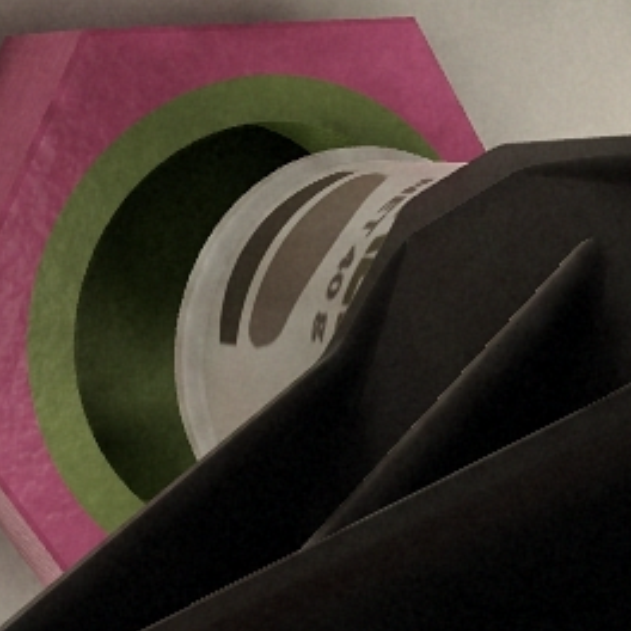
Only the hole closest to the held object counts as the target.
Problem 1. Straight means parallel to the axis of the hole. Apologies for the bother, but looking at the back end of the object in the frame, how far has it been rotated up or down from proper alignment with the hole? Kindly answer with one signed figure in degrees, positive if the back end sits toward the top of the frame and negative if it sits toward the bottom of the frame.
+5°
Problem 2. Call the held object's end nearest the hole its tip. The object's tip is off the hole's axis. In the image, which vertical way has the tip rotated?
Down
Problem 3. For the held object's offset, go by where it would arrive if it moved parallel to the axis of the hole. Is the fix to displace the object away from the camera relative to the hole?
No
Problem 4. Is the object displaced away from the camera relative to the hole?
Yes
